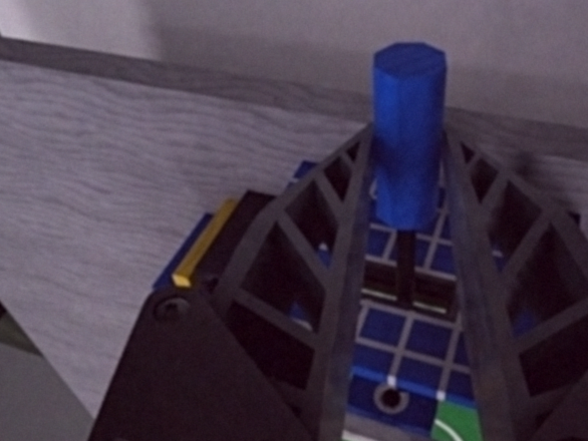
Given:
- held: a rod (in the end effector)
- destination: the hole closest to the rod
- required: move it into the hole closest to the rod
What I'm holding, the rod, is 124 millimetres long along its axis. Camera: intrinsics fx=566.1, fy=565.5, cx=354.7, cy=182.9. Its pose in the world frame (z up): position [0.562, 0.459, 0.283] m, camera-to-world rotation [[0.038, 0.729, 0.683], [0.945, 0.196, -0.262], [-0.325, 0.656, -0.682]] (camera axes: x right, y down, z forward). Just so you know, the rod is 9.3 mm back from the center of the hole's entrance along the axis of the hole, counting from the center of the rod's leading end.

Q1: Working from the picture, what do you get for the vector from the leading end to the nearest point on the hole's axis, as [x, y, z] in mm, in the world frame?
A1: [0.0, -4.2, -0.8]
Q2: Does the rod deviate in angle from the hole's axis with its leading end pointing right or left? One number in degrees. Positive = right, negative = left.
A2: 0.7
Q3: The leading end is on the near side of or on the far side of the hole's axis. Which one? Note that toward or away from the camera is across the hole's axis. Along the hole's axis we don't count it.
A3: near side
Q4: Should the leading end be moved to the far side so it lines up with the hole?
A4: yes
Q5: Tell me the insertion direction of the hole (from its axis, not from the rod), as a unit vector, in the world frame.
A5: [1.00, 0.00, 0.01]
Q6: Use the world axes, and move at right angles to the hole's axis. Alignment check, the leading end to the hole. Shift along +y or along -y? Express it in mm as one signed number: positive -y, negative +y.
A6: 4.2
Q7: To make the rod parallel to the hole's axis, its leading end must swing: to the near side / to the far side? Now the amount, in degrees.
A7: far side, 1.4°
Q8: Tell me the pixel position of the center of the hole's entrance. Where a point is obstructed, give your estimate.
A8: (391, 396)
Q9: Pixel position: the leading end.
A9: (403, 389)
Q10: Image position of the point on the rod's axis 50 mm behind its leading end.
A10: (405, 297)
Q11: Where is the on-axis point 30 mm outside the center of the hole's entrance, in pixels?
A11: (392, 351)
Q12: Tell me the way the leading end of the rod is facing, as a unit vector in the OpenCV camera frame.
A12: [0.05, 0.75, 0.66]
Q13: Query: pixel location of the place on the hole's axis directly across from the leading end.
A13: (391, 383)
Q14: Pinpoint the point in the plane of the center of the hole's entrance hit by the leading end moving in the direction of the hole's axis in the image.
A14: (402, 402)
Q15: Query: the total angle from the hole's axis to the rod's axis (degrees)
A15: 1.5°
